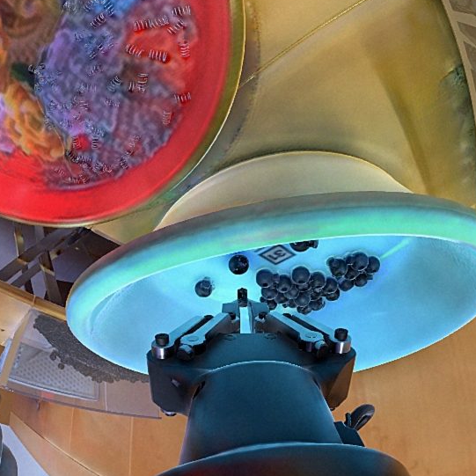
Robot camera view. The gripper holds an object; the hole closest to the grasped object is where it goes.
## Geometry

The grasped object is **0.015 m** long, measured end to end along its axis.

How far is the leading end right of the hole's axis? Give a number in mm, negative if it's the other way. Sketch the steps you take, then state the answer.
Leading end at (242, 288), hole at (239, 271)
Gap along the axis ≈ 14.6 mm
Pushed straight in, it lands at (241, 272)
Its miss has a component of 2.4 px right
Scale that way ≈ 1.18 px/mm
Offset = 2.4 / 1.18 = 2.0 mm
Answer: 2.0

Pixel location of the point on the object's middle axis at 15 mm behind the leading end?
(242, 304)

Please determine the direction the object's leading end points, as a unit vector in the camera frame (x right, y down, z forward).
[0.01, -0.81, 0.59]

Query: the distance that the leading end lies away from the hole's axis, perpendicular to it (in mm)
3.2 mm
